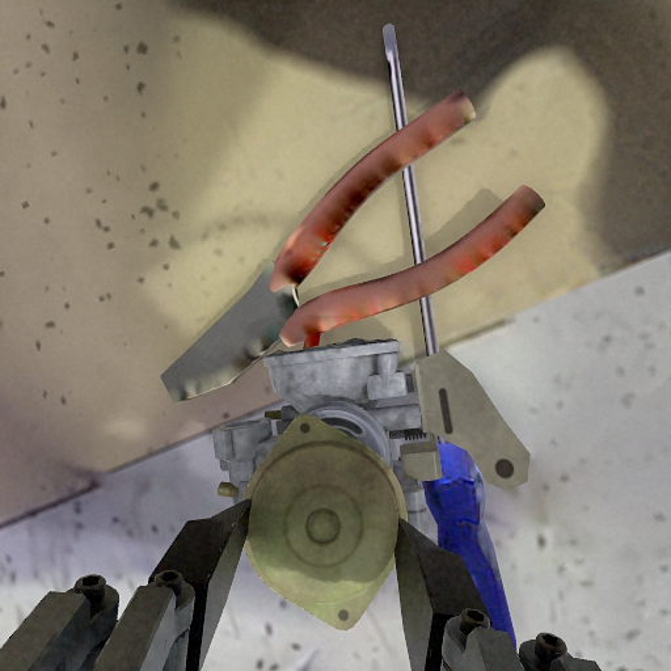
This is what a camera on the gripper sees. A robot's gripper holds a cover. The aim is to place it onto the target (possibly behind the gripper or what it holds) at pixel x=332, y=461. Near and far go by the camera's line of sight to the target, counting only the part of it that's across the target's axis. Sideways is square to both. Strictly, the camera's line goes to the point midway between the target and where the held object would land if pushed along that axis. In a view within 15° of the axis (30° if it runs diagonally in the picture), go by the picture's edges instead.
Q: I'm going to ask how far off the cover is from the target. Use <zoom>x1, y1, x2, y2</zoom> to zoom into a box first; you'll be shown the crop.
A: <zoom>150, 321, 500, 671</zoom>
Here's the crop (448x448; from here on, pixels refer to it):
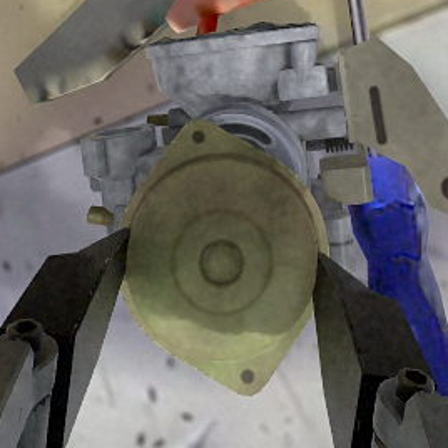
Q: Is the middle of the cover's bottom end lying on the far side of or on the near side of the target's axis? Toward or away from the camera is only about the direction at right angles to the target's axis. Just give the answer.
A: far side
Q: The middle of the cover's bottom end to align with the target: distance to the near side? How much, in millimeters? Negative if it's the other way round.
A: +16.3
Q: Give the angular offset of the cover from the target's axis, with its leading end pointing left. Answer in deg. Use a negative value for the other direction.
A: +3
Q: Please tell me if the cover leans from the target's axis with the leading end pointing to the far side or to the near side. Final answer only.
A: far side
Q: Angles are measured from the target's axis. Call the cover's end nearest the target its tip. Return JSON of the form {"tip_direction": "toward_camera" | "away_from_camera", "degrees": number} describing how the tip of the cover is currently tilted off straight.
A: {"tip_direction": "away_from_camera", "degrees": 10}
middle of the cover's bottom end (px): [222, 252]
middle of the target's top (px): [233, 179]
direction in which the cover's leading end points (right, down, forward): [-0.01, 0.16, 0.99]
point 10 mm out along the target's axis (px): [229, 189]
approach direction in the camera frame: [0.11, 0.02, 0.99]
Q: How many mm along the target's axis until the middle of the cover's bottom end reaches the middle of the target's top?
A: Can't tell exactly from nearly end-on: about 0 to 12 mm. A look from the side would help.
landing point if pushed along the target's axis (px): [224, 246]
